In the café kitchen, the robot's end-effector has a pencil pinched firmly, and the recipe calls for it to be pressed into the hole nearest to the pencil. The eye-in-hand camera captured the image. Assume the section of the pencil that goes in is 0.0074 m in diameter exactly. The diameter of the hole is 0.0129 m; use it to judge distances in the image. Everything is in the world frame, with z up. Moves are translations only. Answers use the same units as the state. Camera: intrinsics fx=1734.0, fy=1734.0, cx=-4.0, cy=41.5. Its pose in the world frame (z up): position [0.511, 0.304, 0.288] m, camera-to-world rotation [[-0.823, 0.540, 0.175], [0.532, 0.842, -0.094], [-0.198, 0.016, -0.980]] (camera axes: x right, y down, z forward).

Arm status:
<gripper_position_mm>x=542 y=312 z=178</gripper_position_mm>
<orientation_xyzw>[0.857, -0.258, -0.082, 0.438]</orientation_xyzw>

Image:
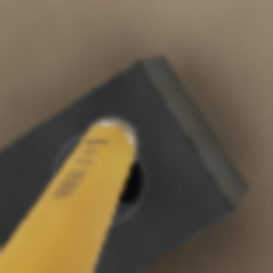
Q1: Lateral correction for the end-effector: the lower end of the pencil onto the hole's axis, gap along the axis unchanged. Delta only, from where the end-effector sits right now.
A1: x=5 y=4 z=0
